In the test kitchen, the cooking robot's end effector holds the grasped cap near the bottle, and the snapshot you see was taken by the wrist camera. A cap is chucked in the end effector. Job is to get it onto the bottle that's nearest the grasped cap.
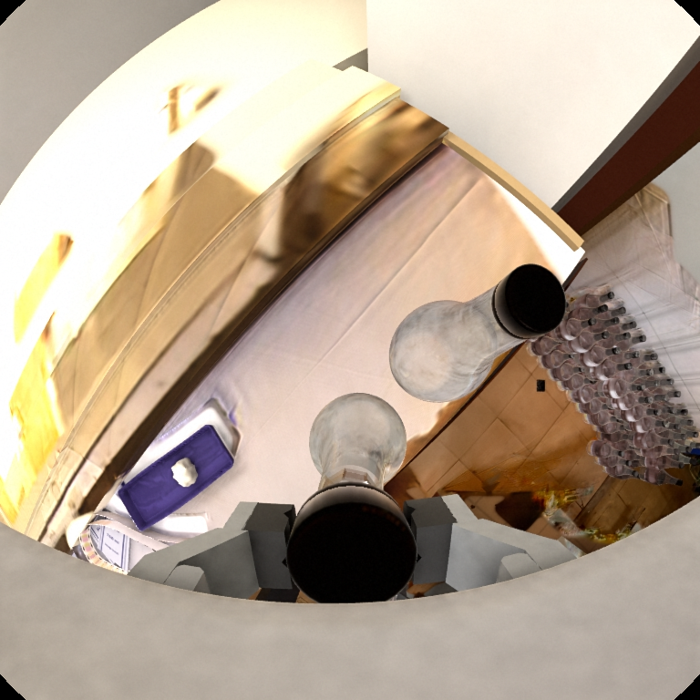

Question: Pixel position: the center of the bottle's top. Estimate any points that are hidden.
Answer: (348, 505)

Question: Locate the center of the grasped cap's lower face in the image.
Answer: (350, 532)

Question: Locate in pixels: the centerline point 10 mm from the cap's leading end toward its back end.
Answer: (351, 548)

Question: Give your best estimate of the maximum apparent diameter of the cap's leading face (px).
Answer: 111

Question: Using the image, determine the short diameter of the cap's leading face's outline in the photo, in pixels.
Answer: 95

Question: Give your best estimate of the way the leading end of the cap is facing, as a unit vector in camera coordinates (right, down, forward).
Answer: [-0.02, 0.11, 0.99]

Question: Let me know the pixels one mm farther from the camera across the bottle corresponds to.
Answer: 2.4

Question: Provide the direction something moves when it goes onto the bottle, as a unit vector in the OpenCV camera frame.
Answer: [0.06, 0.12, 0.99]

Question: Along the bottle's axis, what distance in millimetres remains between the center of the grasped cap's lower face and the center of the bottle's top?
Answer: 38.2 mm

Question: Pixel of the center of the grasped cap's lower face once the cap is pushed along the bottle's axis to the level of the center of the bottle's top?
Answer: (355, 490)

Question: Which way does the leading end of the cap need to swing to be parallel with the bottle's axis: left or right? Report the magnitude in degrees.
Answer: 5° right

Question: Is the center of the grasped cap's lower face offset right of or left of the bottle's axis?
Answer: right

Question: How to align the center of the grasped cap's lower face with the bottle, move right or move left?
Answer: left

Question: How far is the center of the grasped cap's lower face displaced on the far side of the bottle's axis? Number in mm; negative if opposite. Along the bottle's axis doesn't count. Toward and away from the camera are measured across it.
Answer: -6.7

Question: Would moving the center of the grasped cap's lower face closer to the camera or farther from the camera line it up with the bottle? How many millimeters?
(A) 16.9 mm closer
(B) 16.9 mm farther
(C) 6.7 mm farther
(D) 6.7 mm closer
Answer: C
